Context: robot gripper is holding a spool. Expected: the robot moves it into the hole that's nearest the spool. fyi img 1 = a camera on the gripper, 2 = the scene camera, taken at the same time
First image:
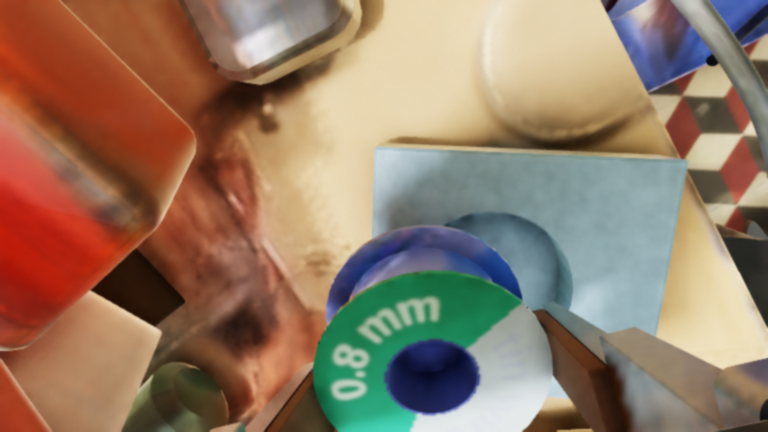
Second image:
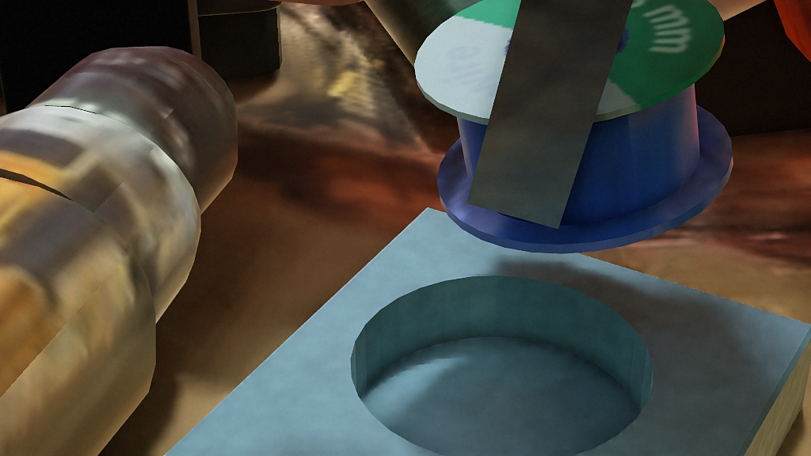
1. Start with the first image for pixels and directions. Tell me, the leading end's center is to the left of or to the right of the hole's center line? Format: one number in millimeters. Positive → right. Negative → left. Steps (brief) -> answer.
Leading end at [423, 313], hole at [488, 291]
Gap along the axis ≈ 33.1 mm
Pushed straight in, it lands at [424, 275]
Its miss has a component of 60.5 px left
Scale that way ≈ 2.8 px/mm
Offset = 60.5 / 2.8 = 21.6 mm
So: -21.6
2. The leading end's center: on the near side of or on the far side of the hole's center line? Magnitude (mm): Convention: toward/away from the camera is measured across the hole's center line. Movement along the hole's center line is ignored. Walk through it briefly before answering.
The first image: leading end at [423, 313], hole at [488, 291]
The second image: leading end at [583, 168], hole at [501, 361]
Let g be the gap along the axis, d the offset away from the first image's camera, and s the offset to the right in the first image
s ≈ -21.6 mm
In the first image it looks 0.7 mm out along the axis: 0.39 g + 0.91 d + 0.15 s = 0.7
In the second image it looks 37.8 mm out along the axis: 0.79 g + 0.13 d - 0.6 s = 37.8
Solving: g = 33.1 mm, d = -9.8 mm
So: 9.8 mm to the near side
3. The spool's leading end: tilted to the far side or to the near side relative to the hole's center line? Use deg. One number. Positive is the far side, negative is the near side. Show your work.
Leading end at [423, 313]
20 mm back along its center line: [429, 359]
If it were straight, that would be at [423, 348]
The difference has a component of 12.3 px to the far side
At about 3.68 px/mm, that's 12.3 / 3.68 = 3.3 mm
Its tail end leans asin(3.3 / 20) = 9° that way, so its leading end points to the near side
So: -9
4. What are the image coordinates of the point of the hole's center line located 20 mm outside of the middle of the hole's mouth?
[496, 315]
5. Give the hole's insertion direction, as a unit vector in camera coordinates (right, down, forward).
[0.09, -0.22, 0.97]
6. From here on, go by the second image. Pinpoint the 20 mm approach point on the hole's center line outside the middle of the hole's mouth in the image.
[504, 277]
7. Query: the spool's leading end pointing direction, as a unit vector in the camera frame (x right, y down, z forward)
[0.18, 0.82, 0.54]
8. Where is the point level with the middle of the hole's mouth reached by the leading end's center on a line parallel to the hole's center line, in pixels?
[572, 307]
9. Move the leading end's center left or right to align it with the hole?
Left
